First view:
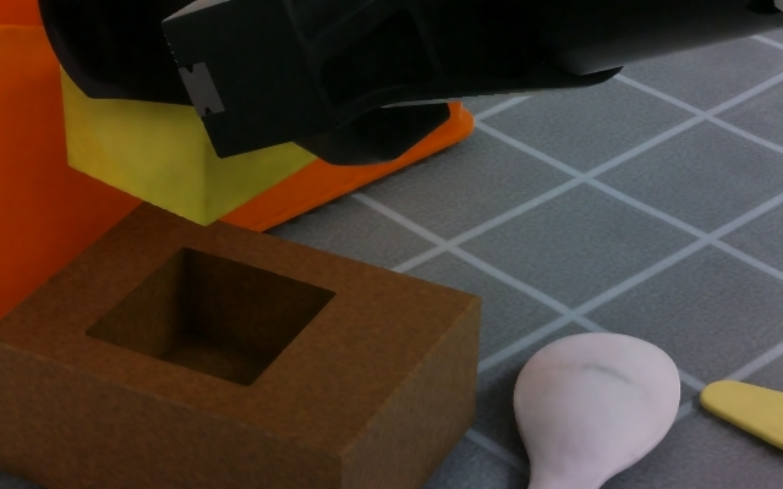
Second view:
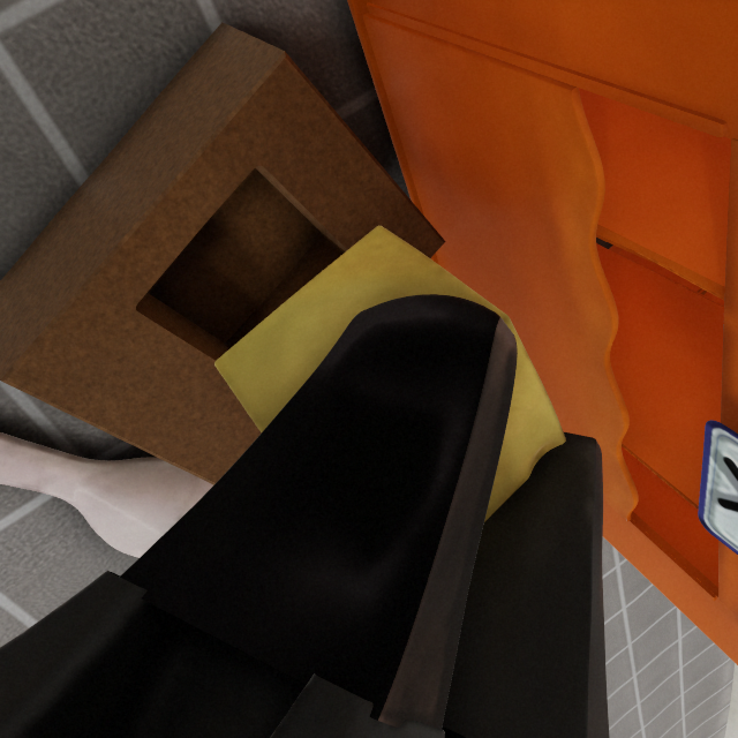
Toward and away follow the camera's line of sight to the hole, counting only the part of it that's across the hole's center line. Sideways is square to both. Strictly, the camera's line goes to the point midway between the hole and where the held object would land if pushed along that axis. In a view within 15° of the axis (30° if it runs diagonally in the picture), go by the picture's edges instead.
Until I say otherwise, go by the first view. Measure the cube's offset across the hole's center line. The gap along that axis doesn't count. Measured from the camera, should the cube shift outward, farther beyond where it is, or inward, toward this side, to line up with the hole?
Inward
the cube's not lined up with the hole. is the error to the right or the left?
to the left
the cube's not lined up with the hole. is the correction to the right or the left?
to the right
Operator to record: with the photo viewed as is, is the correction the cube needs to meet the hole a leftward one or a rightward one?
Rightward
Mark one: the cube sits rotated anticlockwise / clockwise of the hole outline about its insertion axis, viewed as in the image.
clockwise
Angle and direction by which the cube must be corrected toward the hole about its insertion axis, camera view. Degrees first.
11° counterclockwise
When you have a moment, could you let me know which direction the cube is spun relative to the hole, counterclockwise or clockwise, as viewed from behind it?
Clockwise
